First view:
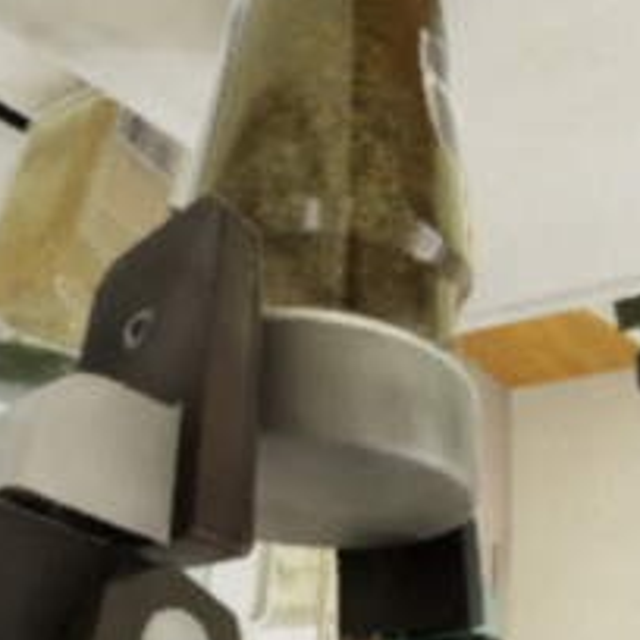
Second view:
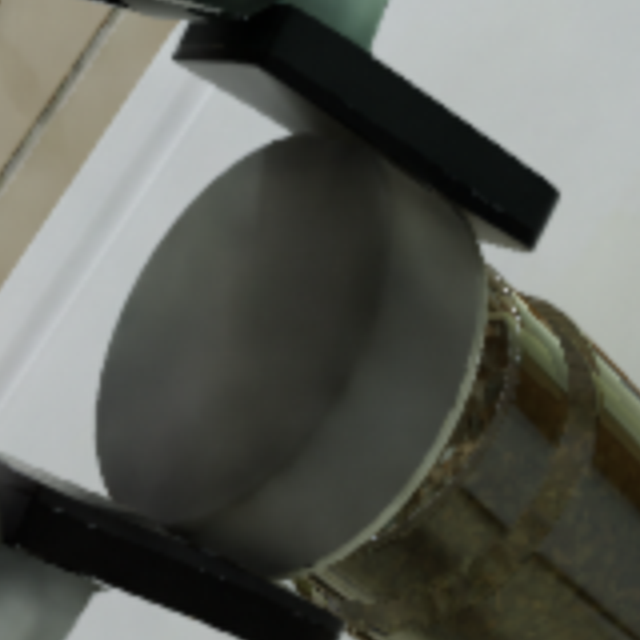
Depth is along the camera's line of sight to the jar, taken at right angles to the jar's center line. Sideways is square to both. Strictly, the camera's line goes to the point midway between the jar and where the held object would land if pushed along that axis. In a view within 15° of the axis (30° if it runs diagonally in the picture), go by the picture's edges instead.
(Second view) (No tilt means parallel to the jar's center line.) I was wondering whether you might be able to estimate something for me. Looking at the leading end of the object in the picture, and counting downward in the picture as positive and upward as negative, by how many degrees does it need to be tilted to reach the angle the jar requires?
+9°
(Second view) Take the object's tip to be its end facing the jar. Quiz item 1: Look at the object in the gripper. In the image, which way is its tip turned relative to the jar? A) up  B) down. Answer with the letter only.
A
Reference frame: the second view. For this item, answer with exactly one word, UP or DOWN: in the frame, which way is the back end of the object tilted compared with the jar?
DOWN
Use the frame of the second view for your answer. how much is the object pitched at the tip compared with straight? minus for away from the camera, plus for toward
+5°
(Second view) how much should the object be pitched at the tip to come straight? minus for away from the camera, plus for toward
-5°
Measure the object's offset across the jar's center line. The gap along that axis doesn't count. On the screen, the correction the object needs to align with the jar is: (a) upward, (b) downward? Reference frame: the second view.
(a) upward
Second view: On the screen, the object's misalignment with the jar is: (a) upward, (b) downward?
(b) downward
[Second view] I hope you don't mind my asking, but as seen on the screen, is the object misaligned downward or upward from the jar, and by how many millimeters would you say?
Downward, 1 mm
